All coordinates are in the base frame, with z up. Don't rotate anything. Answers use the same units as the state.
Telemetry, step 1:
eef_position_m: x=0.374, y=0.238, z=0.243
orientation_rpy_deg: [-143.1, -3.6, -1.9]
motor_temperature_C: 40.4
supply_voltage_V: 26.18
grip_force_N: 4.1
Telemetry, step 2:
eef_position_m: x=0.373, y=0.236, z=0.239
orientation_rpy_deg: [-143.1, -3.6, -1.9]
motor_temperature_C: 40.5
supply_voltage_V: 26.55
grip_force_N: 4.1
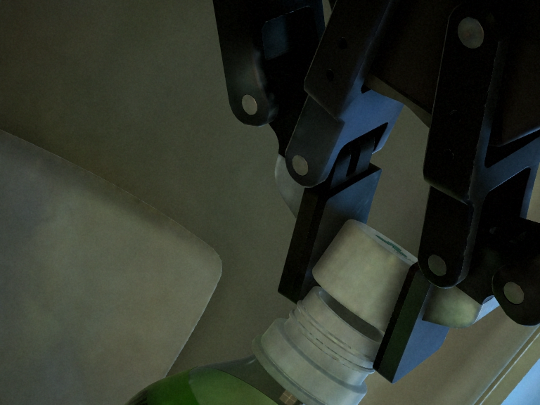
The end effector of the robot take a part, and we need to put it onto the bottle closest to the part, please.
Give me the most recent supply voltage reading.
26.55 V
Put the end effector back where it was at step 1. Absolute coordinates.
x=0.374, y=0.238, z=0.243
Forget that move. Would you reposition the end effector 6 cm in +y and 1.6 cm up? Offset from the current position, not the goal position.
x=0.000, y=0.060, z=0.016
